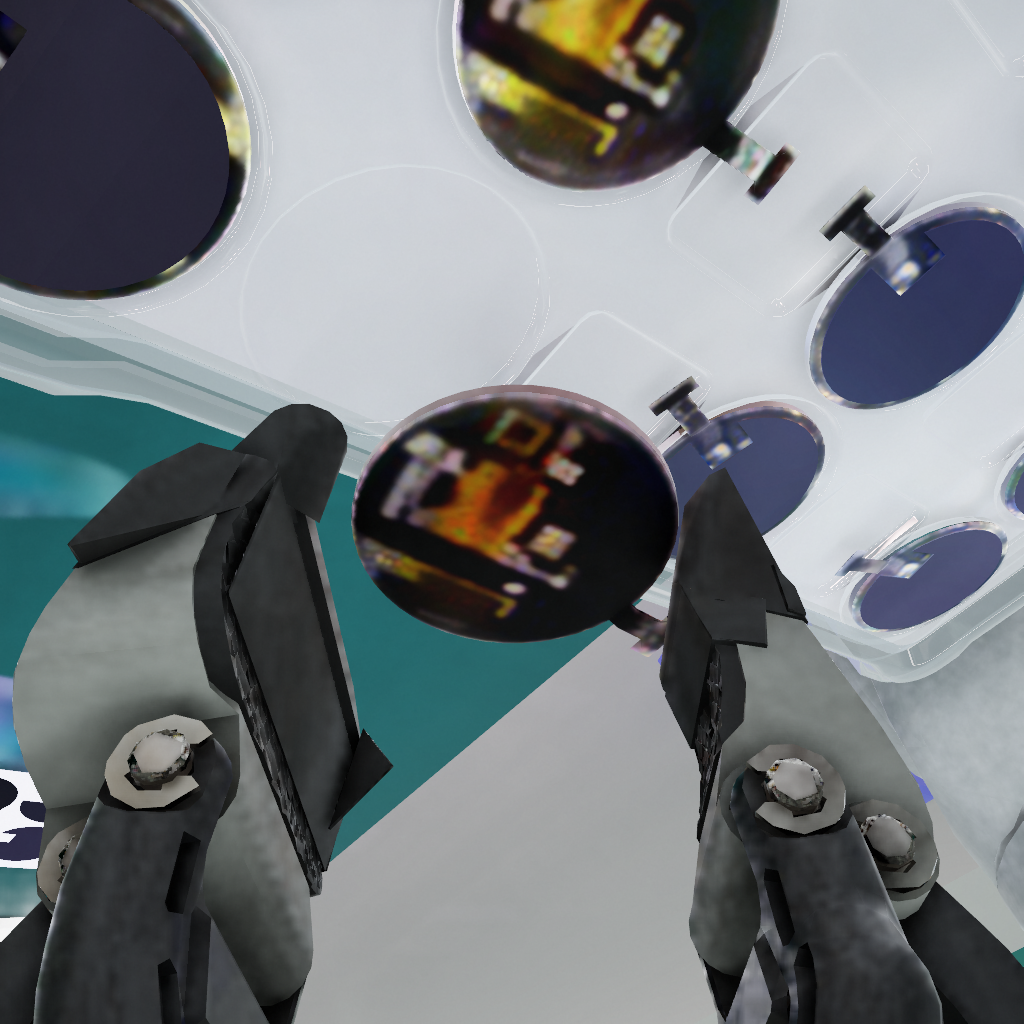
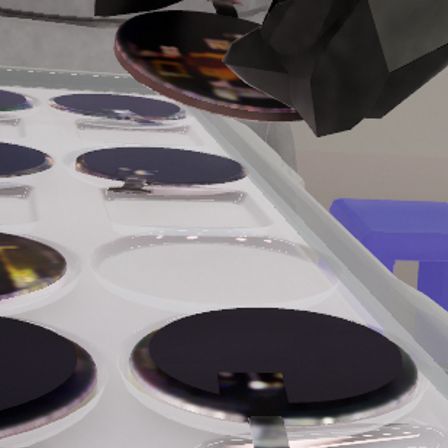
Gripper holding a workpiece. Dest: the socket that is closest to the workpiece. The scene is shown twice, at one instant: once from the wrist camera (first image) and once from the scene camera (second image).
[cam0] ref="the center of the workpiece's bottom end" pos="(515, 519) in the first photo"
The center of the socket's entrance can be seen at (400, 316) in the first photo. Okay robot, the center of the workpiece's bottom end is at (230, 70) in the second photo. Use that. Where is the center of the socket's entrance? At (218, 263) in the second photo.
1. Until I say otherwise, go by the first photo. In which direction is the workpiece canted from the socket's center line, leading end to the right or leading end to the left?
Right
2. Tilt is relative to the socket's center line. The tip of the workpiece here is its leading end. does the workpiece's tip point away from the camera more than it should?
yes
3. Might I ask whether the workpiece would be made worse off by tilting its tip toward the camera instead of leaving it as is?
No
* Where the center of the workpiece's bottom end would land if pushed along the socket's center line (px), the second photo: (222, 244)
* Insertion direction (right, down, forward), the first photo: [-0.27, -0.71, 0.65]
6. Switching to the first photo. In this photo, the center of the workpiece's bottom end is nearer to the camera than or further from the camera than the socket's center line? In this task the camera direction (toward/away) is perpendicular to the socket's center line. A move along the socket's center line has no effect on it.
Further
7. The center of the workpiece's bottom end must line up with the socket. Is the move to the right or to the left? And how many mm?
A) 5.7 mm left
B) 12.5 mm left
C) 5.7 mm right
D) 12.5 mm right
A
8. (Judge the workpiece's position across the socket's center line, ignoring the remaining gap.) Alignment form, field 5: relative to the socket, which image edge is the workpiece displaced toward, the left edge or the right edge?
Right edge
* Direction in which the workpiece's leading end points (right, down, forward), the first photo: [-0.01, -0.64, 0.77]
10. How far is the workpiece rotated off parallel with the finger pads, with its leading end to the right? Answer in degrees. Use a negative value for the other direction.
0
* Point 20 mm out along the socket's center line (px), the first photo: (427, 395)
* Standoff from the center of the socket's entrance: 36.9 mm
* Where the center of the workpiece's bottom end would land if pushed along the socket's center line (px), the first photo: (454, 363)
